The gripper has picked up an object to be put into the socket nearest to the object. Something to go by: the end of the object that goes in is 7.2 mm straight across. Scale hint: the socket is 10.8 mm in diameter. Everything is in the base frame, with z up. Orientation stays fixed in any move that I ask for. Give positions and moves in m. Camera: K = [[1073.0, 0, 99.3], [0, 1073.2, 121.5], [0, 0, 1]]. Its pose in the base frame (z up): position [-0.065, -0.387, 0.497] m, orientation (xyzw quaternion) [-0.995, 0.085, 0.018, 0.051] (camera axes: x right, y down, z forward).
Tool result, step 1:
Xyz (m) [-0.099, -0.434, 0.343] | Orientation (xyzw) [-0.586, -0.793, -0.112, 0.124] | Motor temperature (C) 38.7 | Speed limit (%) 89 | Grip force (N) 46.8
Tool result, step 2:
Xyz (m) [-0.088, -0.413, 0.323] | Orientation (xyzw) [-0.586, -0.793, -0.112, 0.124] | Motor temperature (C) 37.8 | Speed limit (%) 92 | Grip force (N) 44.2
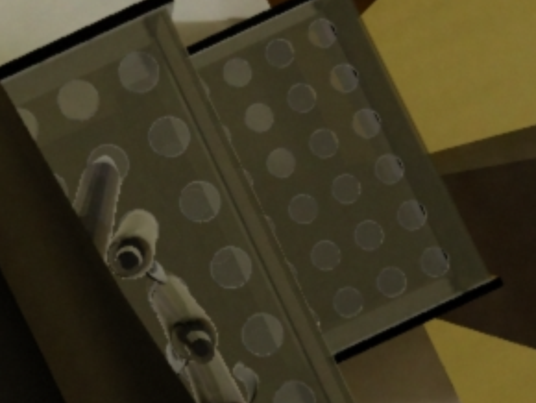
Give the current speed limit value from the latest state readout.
92%
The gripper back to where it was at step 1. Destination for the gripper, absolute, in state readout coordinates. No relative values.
[-0.099, -0.434, 0.343]
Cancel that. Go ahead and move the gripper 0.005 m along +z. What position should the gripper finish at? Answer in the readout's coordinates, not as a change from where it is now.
[-0.088, -0.413, 0.328]
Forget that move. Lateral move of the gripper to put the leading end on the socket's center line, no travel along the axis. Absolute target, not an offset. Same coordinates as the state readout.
[-0.088, -0.413, 0.323]
